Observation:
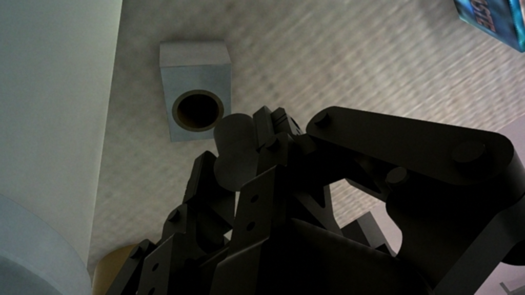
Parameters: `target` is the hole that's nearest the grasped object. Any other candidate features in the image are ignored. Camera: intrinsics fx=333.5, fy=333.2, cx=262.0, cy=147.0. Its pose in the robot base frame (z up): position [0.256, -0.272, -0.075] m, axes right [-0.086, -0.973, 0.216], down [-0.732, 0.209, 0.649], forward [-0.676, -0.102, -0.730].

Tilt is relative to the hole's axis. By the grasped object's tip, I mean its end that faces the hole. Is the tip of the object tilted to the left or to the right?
The tip is tilted to the left.

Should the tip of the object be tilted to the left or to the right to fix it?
The tip should be tilted to the right.

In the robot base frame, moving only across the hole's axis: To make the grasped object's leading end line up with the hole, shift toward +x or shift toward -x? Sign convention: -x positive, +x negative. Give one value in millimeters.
5.1

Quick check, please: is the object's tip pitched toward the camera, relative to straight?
Yes

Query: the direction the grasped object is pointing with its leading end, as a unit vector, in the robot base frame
[0.12, 0.09, -0.99]

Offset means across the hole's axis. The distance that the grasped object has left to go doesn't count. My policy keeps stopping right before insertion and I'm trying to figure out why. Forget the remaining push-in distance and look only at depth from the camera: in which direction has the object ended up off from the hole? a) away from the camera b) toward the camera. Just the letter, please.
b

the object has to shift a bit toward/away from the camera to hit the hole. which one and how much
away, 5.6 mm

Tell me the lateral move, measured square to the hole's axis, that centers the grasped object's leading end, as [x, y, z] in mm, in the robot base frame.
[-5.1, 16.5, 0.0]

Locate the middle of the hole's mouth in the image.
(198, 111)

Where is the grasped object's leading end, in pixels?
(234, 128)

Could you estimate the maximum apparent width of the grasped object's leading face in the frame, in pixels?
44

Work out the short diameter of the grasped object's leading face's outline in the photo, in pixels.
30

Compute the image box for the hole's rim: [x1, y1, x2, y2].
[176, 93, 219, 128]

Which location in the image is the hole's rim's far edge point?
(202, 127)

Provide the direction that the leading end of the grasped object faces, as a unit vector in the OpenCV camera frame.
[-0.31, -0.71, 0.63]

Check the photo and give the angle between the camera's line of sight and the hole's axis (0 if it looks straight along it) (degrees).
35

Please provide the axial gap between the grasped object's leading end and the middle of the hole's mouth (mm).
27.2

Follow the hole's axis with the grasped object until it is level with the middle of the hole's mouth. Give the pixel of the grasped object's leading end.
(226, 98)
